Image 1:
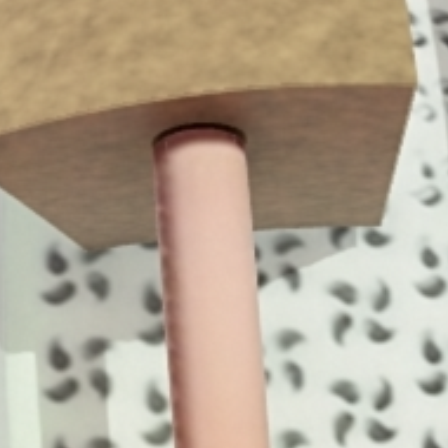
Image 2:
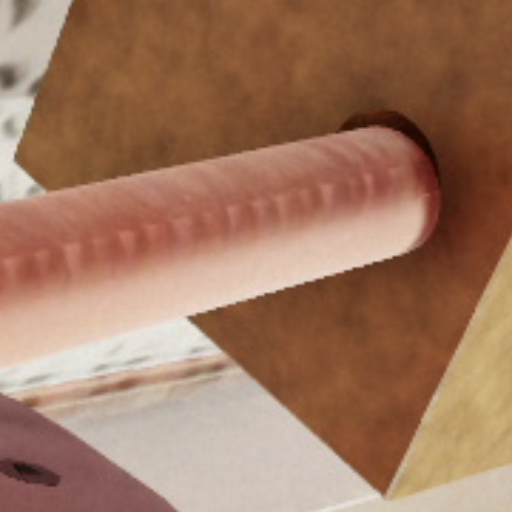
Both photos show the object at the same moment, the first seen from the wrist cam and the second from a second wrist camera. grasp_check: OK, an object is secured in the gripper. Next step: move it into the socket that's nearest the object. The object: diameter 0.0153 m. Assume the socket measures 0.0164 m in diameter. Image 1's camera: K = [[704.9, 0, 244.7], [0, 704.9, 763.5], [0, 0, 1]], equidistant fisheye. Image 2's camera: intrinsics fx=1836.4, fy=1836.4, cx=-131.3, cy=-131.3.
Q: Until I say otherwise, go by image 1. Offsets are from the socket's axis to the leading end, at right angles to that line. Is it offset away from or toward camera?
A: Toward
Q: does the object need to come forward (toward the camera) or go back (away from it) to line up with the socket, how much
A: back, 2.6 mm
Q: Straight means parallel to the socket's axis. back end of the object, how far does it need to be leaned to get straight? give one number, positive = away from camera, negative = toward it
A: +4°
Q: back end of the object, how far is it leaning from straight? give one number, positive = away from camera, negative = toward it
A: -4°
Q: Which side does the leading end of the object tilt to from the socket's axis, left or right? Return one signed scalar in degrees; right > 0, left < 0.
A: -1
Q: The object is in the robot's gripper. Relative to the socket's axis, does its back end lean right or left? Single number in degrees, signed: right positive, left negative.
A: +1
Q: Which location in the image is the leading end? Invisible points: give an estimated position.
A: (198, 149)
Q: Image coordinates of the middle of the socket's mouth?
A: (199, 142)
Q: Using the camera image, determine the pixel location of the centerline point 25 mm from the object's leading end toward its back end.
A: (208, 275)
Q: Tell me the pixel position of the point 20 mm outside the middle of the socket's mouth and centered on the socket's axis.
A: (205, 240)
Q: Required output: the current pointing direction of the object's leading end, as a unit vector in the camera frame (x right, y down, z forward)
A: [-0.07, -0.93, -0.36]
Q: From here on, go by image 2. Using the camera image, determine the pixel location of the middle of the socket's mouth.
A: (382, 175)
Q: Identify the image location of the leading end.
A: (383, 190)
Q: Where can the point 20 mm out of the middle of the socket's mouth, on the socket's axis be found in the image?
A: (276, 189)
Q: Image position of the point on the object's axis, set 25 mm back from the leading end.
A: (255, 221)
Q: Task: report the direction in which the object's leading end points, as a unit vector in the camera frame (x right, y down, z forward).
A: [0.75, -0.02, 0.66]
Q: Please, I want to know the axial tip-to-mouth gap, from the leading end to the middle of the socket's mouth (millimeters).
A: 2.9
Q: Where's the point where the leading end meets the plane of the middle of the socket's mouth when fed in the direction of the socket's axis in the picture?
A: (397, 188)
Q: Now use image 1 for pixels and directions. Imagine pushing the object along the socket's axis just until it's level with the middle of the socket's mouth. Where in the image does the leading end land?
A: (197, 136)
